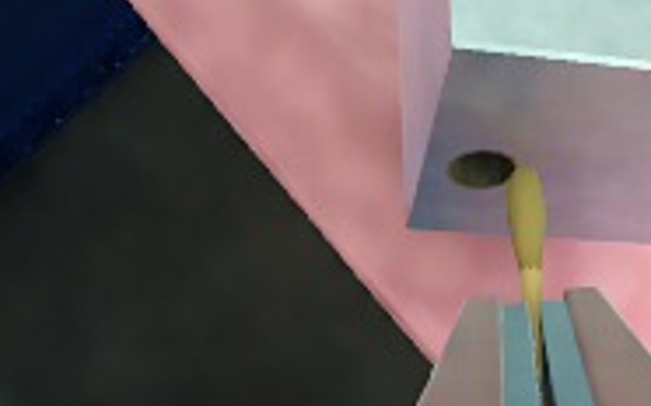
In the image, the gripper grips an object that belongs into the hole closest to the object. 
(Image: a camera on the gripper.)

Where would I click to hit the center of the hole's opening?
(482, 170)
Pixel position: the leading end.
(522, 167)
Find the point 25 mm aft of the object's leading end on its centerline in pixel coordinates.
(536, 363)
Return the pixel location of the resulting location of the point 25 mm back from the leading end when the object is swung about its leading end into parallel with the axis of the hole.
(534, 356)
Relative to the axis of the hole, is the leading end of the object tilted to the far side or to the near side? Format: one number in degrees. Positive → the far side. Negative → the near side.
-7
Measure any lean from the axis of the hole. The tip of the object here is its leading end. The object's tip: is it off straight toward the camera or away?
Toward, by 7°.
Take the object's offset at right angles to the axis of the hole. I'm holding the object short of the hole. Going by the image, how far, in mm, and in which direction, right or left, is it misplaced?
5 mm, right
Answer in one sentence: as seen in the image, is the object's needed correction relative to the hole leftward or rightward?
Its needed correction is leftward.
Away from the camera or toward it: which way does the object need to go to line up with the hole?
away
